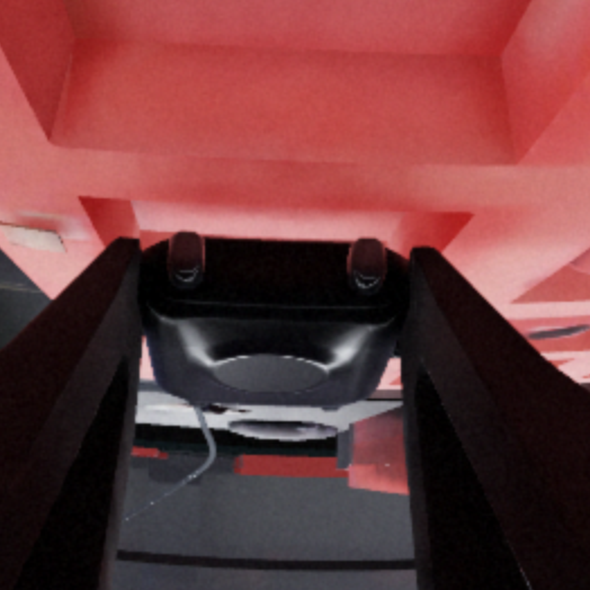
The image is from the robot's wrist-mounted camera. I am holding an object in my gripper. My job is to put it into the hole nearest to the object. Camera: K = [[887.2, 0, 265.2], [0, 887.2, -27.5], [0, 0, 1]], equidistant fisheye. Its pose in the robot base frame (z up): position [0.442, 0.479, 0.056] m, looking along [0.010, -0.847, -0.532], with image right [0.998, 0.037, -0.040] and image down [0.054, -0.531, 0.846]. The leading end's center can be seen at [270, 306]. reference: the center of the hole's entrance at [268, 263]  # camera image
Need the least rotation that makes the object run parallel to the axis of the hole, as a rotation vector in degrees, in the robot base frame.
[15, 0, 0]
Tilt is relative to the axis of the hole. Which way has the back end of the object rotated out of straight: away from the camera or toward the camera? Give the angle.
Toward the camera, 14.6°
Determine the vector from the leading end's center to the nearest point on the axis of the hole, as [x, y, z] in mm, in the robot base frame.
[-0.4, -6.4, 0.0]
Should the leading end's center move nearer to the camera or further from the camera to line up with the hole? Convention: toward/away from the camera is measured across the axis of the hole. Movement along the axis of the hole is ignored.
further
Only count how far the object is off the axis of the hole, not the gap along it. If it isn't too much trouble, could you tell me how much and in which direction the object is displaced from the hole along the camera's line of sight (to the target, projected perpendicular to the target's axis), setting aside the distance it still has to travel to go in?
6.4 mm toward the camera
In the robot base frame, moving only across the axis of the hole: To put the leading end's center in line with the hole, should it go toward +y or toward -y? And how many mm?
6.4 mm -y
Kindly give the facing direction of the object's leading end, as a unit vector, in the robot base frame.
[0.00, -0.25, -0.97]
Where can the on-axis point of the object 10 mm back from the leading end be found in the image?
[269, 371]
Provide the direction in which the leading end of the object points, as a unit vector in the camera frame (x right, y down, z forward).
[0.03, -0.68, 0.73]
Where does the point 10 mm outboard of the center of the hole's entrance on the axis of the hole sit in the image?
[265, 328]
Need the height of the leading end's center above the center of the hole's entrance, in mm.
7.8
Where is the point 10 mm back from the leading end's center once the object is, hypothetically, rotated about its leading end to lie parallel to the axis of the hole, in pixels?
[268, 376]
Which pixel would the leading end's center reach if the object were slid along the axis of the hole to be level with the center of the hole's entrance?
[272, 253]
